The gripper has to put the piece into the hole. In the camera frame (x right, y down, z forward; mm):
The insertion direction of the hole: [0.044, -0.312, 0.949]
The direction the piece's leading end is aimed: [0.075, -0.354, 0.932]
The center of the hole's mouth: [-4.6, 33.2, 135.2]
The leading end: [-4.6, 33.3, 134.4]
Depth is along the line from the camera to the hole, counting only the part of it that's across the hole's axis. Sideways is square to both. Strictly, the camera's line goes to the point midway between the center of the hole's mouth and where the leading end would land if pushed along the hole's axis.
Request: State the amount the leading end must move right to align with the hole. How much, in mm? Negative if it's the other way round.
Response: 0.0
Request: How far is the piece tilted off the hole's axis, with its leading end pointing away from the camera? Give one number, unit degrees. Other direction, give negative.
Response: -2.8
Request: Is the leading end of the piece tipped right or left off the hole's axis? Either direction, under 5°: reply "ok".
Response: ok
